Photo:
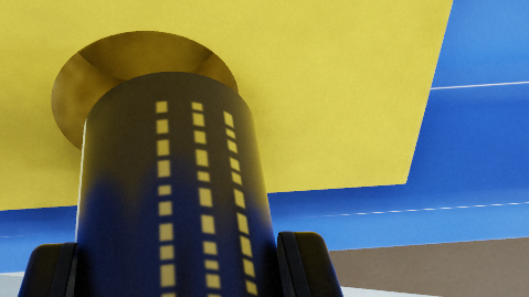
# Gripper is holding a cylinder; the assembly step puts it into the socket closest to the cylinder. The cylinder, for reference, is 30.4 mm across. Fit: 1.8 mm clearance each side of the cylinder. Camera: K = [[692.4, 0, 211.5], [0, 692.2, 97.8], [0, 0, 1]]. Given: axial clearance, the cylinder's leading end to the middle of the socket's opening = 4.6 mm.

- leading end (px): x=170, y=132
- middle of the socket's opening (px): x=146, y=106
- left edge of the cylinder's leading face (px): x=84, y=134
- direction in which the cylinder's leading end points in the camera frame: [-0.08, -0.67, 0.73]
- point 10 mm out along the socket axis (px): x=146, y=145
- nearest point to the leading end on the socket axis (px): x=146, y=124
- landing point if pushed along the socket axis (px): x=169, y=114
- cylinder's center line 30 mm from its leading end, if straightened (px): x=175, y=276
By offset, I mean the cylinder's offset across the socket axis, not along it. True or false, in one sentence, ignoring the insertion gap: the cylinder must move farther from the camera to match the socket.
False, it must not move farther from the camera.
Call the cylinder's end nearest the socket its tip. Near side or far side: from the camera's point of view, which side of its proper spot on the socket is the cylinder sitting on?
Far side
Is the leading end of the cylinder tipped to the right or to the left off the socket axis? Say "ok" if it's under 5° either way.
ok
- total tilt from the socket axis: 1°
